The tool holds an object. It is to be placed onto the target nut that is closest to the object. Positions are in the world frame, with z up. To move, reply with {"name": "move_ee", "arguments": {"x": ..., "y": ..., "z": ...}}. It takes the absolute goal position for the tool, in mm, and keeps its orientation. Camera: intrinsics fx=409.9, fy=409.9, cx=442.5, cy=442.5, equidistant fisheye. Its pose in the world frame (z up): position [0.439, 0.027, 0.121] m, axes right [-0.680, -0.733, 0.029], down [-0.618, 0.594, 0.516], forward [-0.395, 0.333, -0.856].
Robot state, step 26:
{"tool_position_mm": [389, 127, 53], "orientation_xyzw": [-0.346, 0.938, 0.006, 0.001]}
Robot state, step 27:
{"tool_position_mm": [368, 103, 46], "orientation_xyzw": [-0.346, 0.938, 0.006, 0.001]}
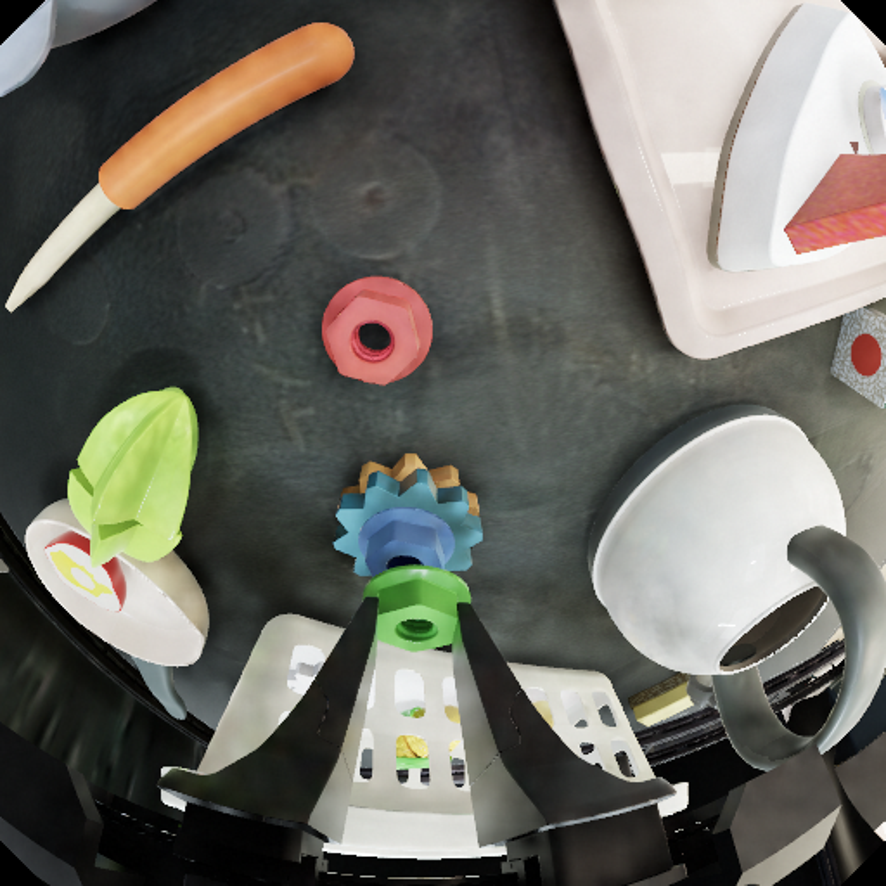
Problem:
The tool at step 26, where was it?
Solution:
[389, 127, 53]

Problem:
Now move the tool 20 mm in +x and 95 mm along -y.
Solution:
{"name": "move_ee", "arguments": {"x": 388, "y": 8, "z": 46}}
